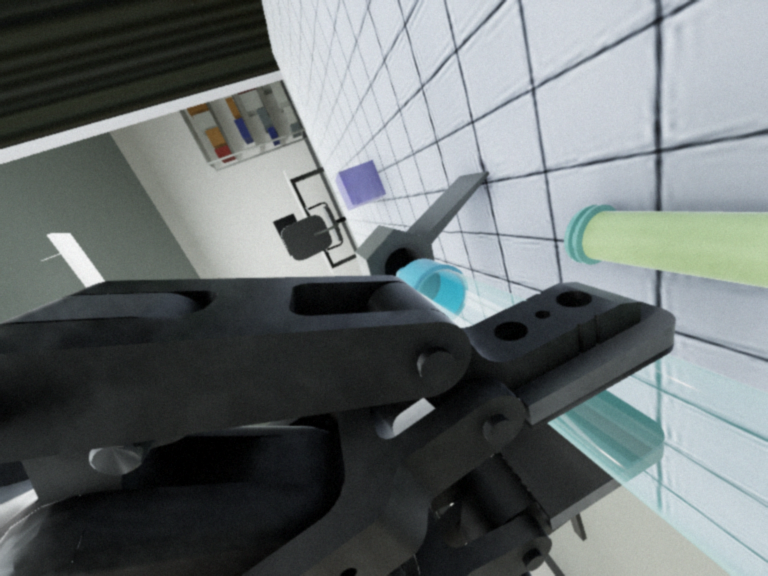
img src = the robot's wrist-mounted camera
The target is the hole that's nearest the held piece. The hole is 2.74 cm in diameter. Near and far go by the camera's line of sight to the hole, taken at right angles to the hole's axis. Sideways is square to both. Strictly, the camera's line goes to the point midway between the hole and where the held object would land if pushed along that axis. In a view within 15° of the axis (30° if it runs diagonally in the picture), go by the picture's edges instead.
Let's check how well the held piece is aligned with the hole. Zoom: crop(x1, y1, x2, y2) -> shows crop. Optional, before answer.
crop(350, 220, 480, 350)
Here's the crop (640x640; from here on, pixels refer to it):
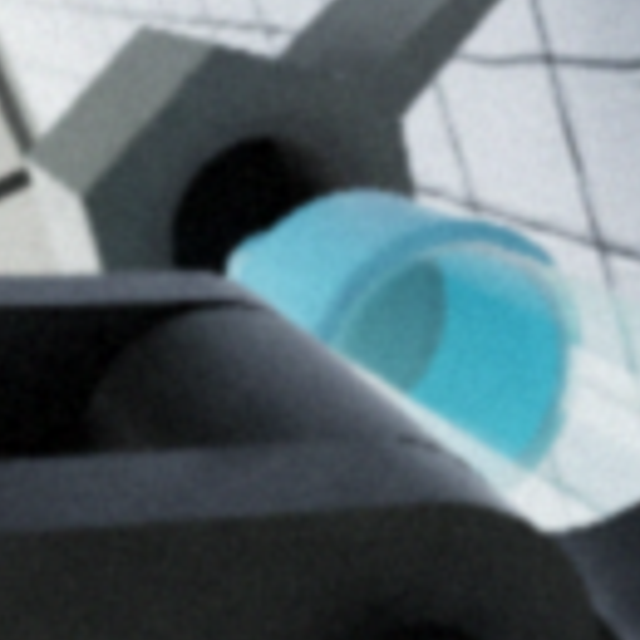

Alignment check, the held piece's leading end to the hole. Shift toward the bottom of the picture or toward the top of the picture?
up

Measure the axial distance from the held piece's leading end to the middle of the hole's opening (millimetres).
4.1 mm

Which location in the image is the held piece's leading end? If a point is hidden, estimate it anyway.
(263, 272)

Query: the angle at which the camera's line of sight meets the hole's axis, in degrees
26 deg

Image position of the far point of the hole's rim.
(340, 281)

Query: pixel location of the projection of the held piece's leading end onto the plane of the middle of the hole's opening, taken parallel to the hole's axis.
(252, 265)

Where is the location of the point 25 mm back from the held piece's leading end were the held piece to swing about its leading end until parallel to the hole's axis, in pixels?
(343, 324)

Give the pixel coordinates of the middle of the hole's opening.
(265, 235)

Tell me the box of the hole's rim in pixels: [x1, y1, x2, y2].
[170, 135, 356, 330]
